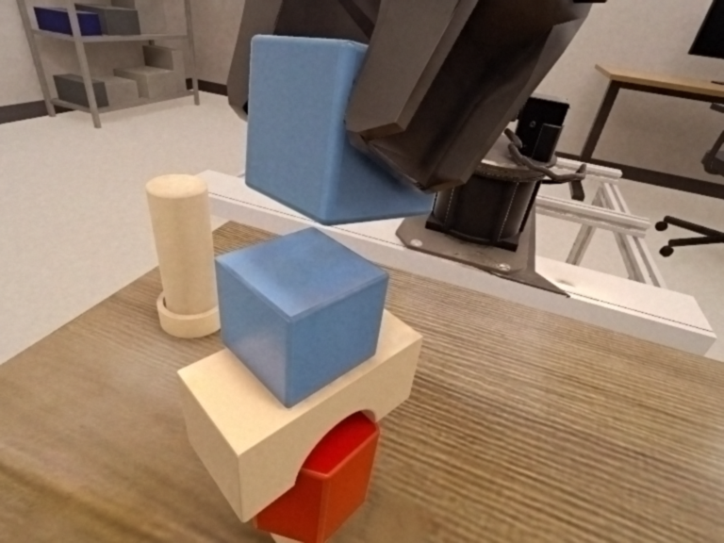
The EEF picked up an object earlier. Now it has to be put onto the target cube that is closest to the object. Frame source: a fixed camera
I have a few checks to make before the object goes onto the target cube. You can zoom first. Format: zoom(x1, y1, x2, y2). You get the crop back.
zoom(140, 10, 560, 430)
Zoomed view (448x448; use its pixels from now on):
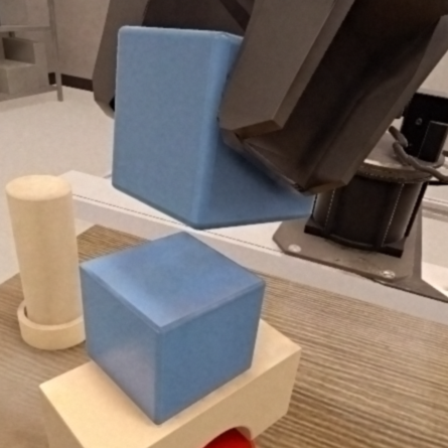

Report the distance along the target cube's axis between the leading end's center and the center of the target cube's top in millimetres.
16.1 mm

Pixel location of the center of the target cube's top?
(173, 271)

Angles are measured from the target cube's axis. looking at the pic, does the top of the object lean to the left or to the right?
right

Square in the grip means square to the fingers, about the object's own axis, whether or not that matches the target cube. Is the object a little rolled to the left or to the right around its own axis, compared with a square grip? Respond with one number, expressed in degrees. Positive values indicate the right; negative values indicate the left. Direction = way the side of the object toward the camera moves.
-0.4

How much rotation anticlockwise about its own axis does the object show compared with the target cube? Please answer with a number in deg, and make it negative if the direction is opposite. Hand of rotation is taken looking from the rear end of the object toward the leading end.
-2.8

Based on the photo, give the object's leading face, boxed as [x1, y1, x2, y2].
[107, 184, 313, 234]

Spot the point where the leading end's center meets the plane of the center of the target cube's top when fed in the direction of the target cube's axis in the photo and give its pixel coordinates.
(206, 270)

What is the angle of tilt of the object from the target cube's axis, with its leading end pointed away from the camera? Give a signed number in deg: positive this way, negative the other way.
-9.3

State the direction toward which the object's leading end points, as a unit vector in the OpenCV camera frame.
[-0.16, 0.91, 0.39]

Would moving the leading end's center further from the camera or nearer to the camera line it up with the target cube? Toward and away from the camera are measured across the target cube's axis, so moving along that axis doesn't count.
nearer

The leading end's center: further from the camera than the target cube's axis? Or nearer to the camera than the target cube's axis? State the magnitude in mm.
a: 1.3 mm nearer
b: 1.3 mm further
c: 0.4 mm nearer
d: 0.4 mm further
b

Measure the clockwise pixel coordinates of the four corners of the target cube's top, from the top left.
(75, 261), (184, 228), (269, 280), (158, 334)

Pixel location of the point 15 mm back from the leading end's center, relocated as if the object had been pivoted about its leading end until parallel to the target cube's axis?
(218, 129)

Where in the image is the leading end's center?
(211, 204)

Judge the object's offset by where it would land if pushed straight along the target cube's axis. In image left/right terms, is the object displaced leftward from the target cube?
No
